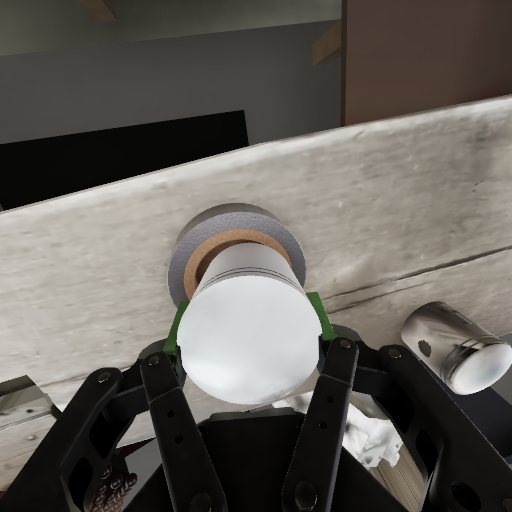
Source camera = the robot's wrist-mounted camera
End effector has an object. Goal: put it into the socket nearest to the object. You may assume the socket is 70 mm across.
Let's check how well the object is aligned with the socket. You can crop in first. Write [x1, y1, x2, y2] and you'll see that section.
[120, 180, 370, 430]
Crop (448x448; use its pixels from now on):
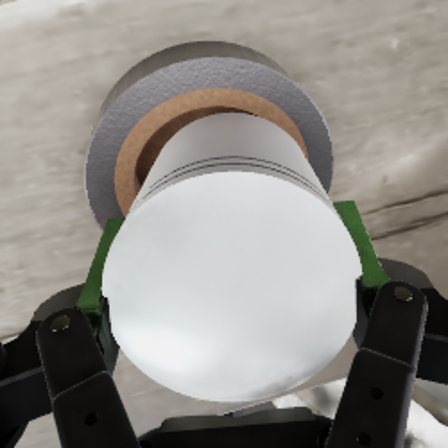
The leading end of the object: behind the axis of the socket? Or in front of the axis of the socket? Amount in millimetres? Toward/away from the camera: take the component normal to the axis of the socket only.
behind, 2 mm
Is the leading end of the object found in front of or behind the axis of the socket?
behind
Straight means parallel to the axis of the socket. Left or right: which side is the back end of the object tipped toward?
Left
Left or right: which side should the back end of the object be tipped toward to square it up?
Right
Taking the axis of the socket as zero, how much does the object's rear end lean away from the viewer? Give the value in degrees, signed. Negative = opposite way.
-12
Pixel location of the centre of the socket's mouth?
x=215, y=180
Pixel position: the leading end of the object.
x=231, y=192
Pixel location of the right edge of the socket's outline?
x=290, y=160
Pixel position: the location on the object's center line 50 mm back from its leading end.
x=233, y=250
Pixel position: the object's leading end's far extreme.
x=248, y=263
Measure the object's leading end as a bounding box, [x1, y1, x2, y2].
[150, 112, 312, 264]
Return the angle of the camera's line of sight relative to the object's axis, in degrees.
22°
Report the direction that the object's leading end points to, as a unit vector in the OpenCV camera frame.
[-0.03, -0.25, 0.97]
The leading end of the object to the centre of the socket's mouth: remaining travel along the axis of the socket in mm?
10 mm
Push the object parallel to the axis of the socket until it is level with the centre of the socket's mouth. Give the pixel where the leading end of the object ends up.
x=228, y=180
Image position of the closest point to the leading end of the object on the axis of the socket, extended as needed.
x=217, y=192
